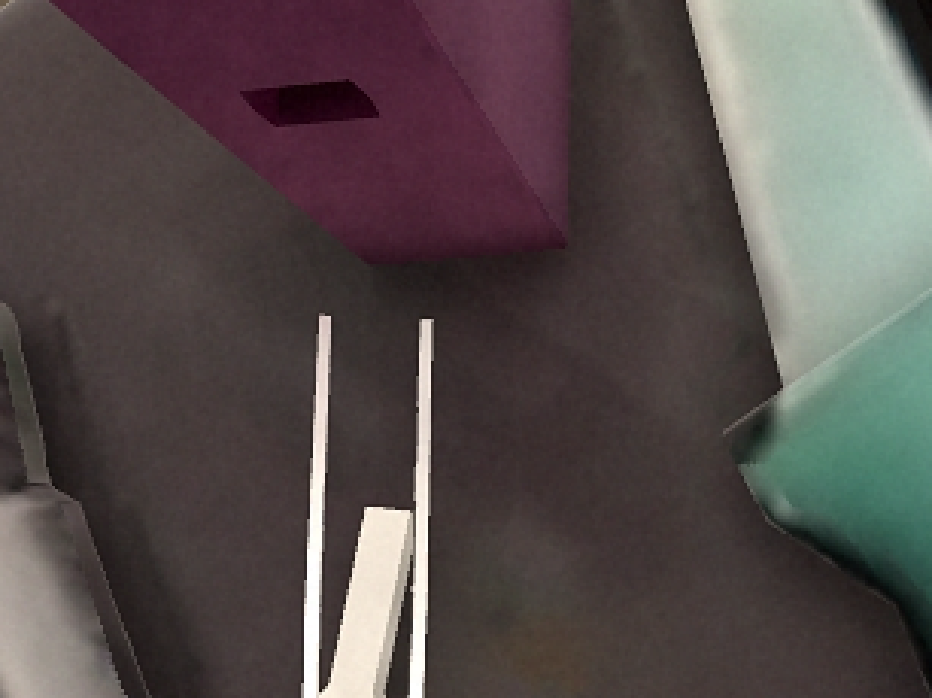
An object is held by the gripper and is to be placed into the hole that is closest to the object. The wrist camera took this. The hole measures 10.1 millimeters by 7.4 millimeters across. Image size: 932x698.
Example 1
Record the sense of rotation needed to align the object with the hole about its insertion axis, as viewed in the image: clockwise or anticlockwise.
anticlockwise
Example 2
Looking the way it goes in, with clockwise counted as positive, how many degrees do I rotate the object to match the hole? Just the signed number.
-20.2
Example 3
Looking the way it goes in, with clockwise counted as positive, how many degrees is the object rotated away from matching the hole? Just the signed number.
+20.2
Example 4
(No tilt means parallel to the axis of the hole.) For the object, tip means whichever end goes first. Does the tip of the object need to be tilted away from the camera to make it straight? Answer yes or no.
no
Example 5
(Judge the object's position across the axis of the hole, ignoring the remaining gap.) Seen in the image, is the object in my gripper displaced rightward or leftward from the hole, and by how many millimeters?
Rightward, 6 mm
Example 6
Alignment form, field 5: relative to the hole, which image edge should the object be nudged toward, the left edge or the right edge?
Left edge
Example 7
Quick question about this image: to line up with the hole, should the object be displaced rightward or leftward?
It should be displaced leftward.
